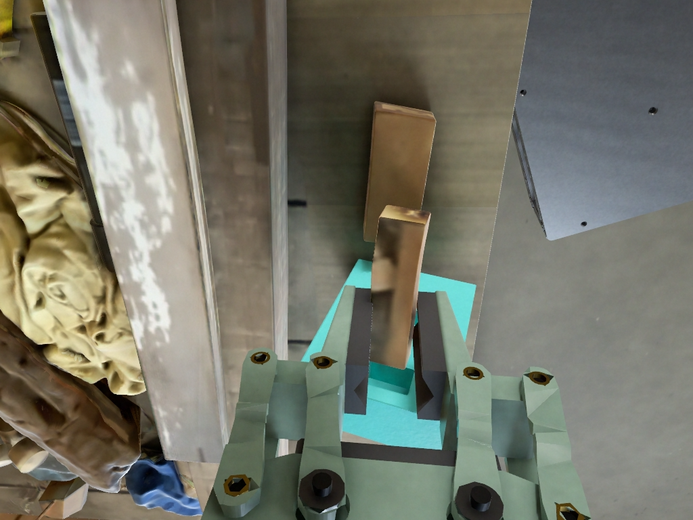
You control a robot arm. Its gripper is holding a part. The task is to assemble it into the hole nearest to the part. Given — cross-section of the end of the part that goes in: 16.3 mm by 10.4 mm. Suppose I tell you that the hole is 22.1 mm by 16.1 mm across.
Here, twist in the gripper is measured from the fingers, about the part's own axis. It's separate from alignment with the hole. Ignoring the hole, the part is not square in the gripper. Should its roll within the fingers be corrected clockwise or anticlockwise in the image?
Anticlockwise

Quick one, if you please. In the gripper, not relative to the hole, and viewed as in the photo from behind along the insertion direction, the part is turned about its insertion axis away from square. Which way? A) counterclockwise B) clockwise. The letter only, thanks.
B

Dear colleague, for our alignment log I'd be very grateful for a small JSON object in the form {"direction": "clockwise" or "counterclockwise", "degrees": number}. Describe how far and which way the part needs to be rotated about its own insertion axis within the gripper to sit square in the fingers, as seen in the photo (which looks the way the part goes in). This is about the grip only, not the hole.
{"direction": "counterclockwise", "degrees": 16}

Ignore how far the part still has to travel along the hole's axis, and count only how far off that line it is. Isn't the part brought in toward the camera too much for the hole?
Yes
